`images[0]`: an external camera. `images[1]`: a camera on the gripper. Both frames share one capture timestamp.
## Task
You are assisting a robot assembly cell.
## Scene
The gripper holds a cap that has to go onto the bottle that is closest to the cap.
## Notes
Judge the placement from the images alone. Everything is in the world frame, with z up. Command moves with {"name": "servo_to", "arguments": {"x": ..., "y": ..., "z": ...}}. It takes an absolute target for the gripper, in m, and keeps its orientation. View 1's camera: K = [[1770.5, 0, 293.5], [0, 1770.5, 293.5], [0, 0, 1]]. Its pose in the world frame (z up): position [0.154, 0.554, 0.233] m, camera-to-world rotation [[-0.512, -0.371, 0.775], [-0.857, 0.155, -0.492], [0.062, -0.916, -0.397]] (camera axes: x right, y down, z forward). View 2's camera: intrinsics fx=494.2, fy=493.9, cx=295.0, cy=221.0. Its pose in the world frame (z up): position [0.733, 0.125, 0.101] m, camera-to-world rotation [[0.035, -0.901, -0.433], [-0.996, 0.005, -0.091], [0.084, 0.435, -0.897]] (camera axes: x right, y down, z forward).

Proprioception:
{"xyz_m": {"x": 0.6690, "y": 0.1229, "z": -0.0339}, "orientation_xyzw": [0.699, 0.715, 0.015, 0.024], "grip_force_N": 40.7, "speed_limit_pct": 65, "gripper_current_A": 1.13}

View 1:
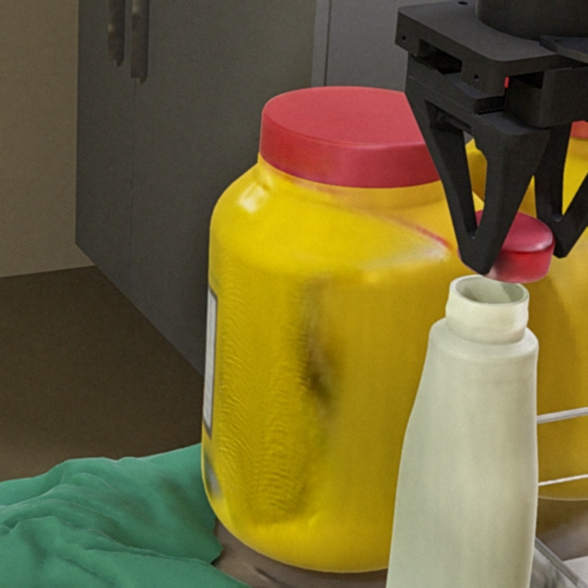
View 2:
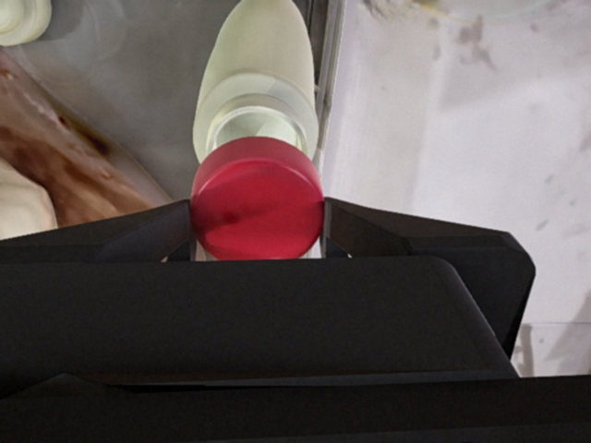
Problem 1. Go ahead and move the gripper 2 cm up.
{"name": "servo_to", "arguments": {"x": 0.6690, "y": 0.1229, "z": -0.0139}}

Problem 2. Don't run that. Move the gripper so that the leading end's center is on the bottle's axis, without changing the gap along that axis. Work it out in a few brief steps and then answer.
Now at {"x": 0.6690, "y": 0.1229, "z": -0.0339}
Move by {"x": 0.0065, "y": -0.0001, "z": 0.0000}
x: 0.6690 + 0.0065 = 0.6755
y: 0.1229 - 0.0001 = 0.1228
z: -0.0339 + 0.0000 = -0.0339
So: {"name": "servo_to", "arguments": {"x": 0.6755, "y": 0.1228, "z": -0.0339}}
